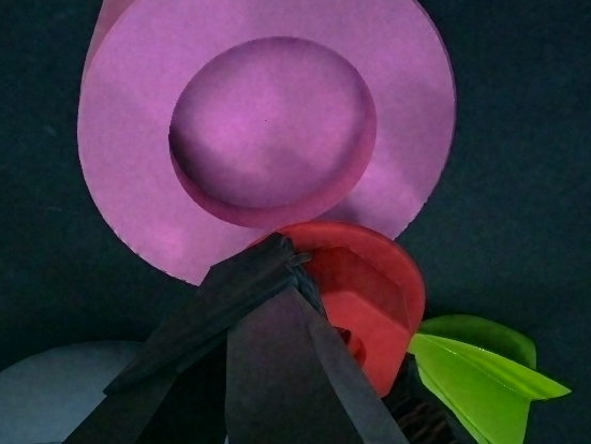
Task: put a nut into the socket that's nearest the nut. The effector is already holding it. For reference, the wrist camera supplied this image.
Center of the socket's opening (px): (275, 138)
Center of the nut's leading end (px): (321, 301)
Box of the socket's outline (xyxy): [168, 36, 376, 228]
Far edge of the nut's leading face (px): (348, 370)
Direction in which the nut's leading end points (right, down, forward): [-0.02, -0.55, 0.84]
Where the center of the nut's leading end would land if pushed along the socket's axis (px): (303, 253)

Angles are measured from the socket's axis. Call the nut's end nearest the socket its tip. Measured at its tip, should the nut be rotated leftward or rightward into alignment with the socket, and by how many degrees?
Leftward, 10.6°

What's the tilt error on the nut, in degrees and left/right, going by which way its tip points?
10.6° right

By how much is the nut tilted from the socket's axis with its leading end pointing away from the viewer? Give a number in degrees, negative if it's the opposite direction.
-1.4

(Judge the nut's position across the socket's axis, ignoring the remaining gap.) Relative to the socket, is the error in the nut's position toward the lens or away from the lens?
Away from the lens

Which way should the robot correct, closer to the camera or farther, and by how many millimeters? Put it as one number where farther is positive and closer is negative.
-24 mm
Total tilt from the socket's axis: 10.7 degrees
